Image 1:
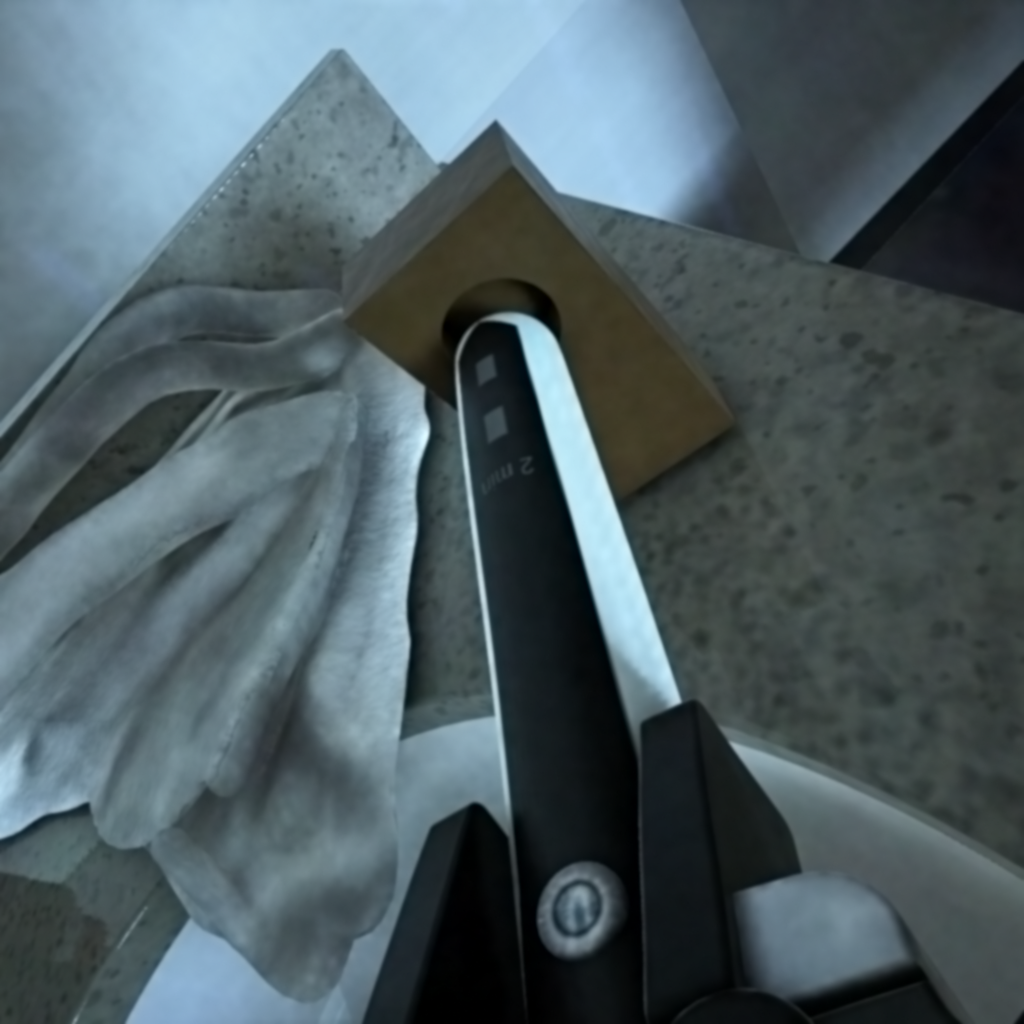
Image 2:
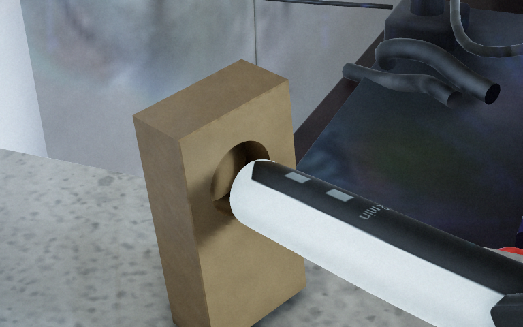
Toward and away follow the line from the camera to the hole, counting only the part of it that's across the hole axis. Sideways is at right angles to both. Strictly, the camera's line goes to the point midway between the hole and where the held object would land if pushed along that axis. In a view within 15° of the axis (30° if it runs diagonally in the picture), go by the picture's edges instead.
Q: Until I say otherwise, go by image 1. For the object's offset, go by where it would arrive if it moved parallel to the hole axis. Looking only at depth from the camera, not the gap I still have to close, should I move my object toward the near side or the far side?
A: Toward the near side.

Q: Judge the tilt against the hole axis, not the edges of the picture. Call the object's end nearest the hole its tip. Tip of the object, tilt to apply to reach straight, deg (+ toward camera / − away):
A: 5°

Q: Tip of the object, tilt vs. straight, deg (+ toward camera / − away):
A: -5°
